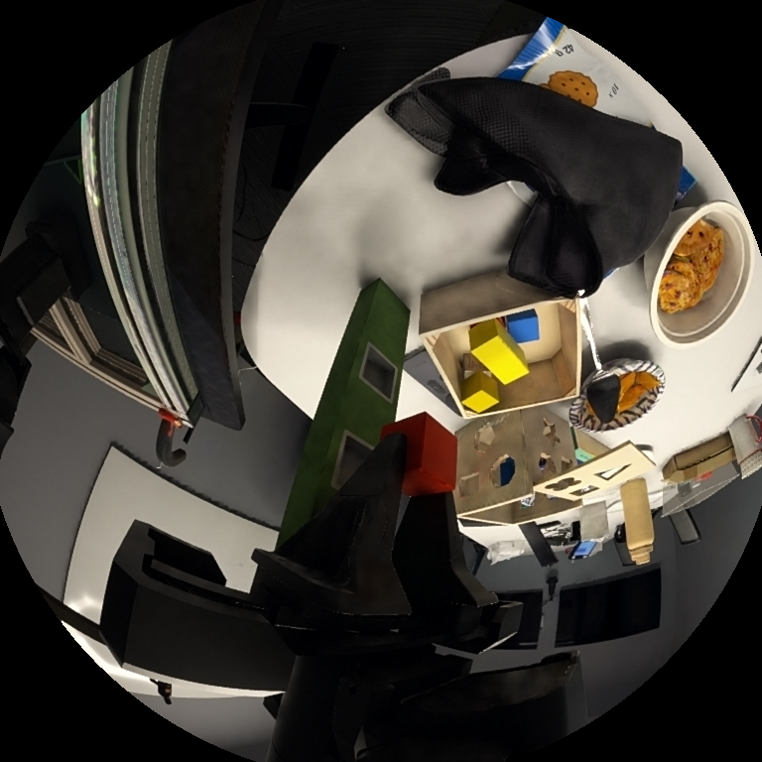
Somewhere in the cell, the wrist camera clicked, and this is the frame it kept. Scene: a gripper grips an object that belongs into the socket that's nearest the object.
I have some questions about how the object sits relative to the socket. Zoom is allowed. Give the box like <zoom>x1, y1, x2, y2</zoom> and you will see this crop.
<zoom>310, 380, 470, 540</zoom>
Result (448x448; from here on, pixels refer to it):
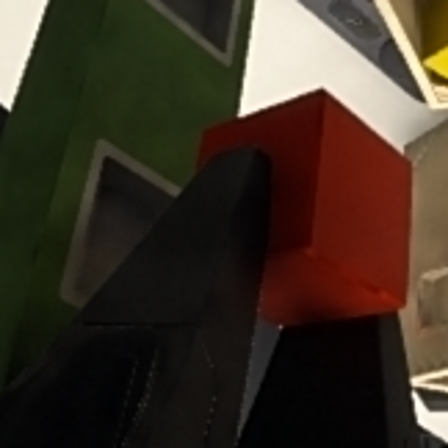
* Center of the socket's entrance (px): (141,247)
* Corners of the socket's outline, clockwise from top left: (104,153), (198,211), (177,336), (71,289)
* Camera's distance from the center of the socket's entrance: 15.9 cm
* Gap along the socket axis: 27.3 mm
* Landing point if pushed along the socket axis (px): (135,249)

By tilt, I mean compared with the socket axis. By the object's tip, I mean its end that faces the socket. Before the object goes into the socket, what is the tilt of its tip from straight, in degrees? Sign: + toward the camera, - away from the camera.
-2°

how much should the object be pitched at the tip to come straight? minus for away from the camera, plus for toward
+2°

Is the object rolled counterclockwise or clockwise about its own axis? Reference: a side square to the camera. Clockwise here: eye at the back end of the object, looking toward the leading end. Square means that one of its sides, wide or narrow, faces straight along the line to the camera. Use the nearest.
Clockwise

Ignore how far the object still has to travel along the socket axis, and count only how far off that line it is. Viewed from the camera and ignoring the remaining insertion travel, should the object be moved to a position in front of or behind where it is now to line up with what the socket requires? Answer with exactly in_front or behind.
behind

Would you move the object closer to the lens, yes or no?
No
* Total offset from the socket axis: 1.7 mm
